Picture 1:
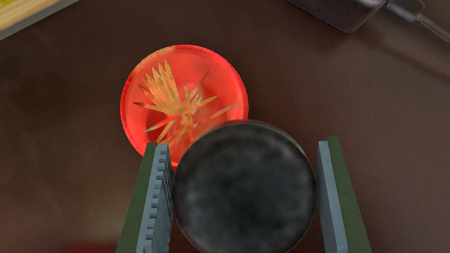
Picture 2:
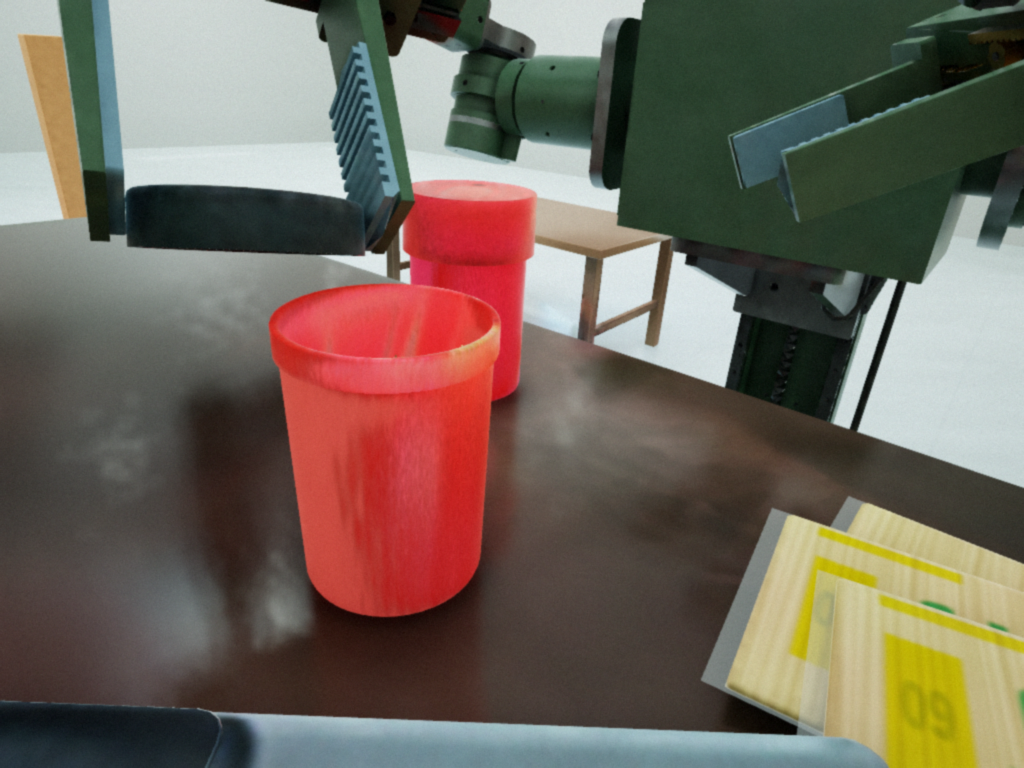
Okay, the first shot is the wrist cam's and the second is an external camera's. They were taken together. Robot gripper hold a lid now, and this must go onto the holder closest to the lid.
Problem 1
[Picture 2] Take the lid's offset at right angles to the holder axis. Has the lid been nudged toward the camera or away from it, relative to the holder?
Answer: Away from it

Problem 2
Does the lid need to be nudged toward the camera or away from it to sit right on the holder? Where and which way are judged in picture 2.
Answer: Toward it

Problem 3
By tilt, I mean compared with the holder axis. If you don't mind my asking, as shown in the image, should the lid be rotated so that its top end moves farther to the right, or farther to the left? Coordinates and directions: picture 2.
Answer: Its top end should move 3° farther to the left.

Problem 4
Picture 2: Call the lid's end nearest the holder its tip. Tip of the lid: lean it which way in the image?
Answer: Right

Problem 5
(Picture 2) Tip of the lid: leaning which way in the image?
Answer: Left

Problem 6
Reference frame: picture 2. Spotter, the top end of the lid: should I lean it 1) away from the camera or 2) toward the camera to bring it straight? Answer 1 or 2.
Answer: 2

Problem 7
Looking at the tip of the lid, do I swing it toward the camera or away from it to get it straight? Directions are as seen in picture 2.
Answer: Away

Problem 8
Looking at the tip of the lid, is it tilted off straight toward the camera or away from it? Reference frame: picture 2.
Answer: Toward

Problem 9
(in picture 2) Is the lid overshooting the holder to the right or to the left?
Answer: left
